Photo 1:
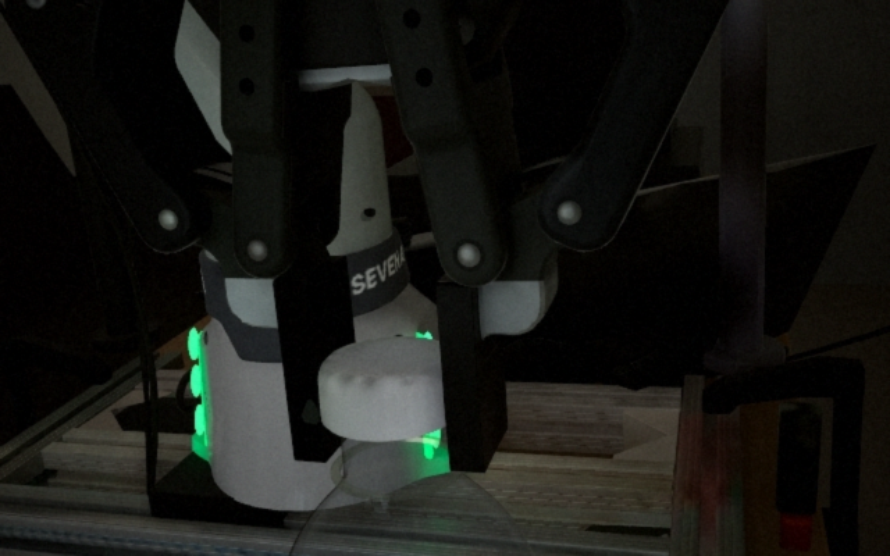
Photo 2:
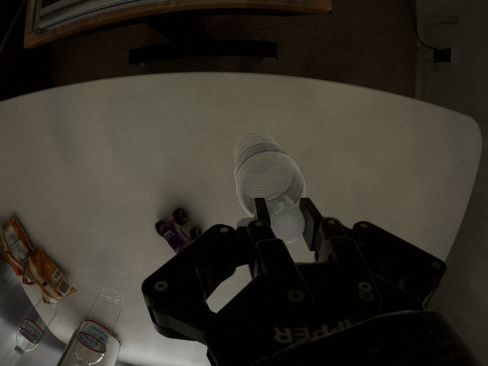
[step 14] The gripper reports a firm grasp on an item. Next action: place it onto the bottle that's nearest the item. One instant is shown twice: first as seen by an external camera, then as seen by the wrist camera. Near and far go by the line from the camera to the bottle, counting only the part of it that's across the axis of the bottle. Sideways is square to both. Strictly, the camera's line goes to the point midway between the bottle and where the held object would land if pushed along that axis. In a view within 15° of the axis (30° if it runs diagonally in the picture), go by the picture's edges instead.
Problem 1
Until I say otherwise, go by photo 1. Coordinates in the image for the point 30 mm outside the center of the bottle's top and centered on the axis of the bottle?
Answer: (381, 275)
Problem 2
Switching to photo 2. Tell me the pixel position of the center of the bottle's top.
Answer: (281, 215)
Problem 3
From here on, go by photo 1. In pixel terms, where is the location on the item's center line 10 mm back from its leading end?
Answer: (388, 364)
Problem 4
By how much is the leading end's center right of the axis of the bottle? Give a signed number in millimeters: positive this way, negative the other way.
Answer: -0.2
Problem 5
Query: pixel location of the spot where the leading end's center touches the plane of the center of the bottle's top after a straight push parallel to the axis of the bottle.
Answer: (393, 422)
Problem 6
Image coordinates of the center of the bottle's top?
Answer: (394, 418)
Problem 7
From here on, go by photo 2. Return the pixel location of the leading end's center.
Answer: (282, 219)
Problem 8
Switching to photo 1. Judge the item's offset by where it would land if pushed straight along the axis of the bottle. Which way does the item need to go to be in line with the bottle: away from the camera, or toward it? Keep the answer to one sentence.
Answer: It needs to go away from the camera.
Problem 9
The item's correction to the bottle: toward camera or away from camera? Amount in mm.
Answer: Away from camera, 1.9 mm.
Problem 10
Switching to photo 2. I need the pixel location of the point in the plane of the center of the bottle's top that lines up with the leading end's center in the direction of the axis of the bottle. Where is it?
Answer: (281, 218)
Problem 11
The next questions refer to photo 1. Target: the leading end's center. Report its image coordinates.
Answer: (392, 411)
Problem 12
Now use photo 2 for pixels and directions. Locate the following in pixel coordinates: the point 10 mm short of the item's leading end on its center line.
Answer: (284, 226)
